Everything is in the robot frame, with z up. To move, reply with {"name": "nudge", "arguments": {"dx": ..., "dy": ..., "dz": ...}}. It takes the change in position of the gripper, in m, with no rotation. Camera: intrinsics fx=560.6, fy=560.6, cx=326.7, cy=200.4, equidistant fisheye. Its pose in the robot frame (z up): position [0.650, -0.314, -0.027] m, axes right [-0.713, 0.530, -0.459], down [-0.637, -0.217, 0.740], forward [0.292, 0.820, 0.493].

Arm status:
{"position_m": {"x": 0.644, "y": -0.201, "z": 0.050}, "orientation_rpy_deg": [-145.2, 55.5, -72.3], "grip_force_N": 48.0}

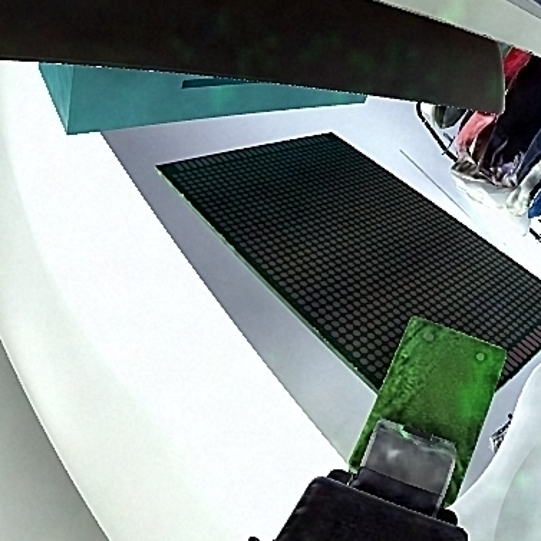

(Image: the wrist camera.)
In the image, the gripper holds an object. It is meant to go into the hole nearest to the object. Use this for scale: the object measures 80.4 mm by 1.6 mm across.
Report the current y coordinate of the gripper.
-0.201 m
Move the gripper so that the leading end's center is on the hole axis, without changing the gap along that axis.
{"name": "nudge", "arguments": {"dx": -0.006, "dy": 0.026, "dz": -0.010}}
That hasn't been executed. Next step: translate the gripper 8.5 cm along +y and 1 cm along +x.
{"name": "nudge", "arguments": {"dx": 0.010, "dy": 0.085, "dz": 0.000}}
